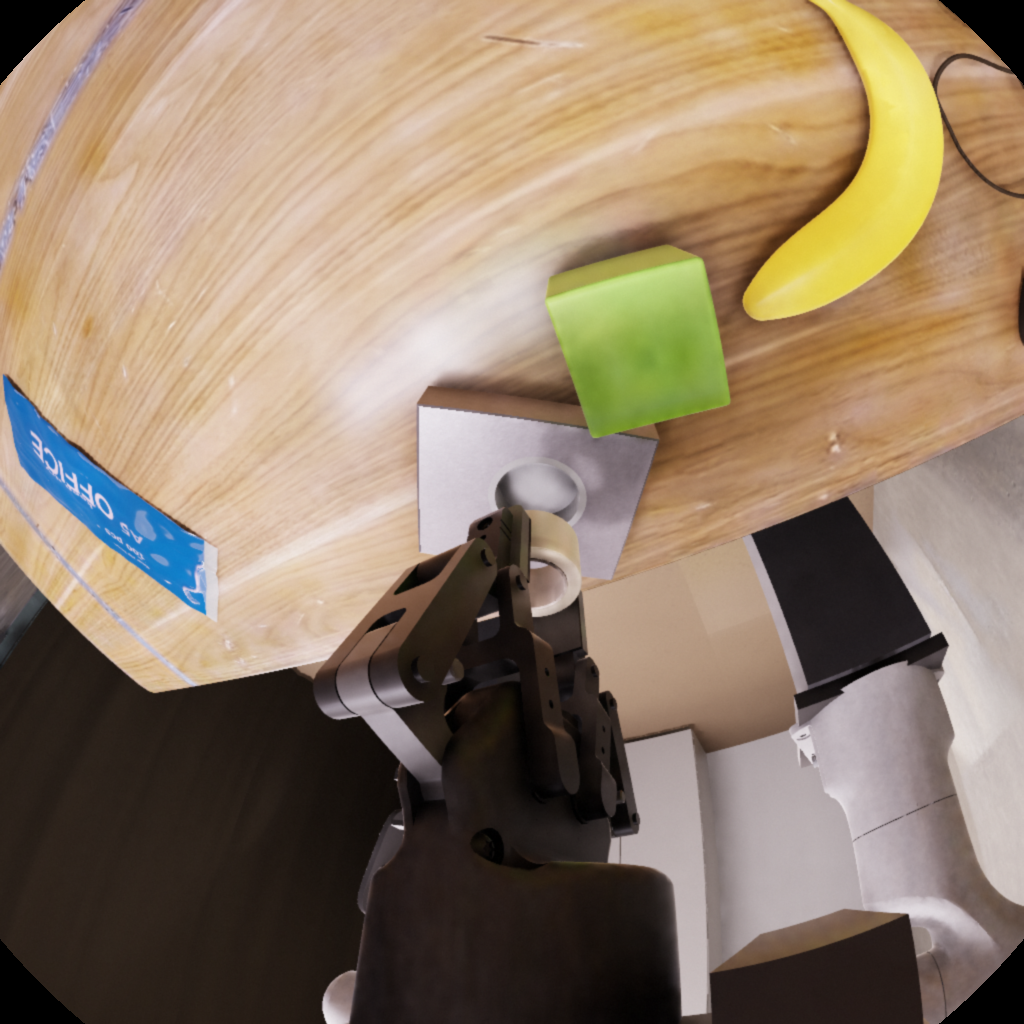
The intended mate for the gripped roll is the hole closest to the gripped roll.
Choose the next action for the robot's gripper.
Swing the gripped roll's tail end 3° left, pivoting on its leading end. Move the gripped roll 1 mm towards the camera. Then guide it straight in.
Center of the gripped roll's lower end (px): (531, 546)
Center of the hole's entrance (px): (537, 499)
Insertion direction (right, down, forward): [0.10, -0.61, 0.79]
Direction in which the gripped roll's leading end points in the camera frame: [0.05, -0.61, 0.79]
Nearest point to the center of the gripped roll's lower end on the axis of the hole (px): (532, 545)
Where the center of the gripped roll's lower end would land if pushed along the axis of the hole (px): (536, 500)
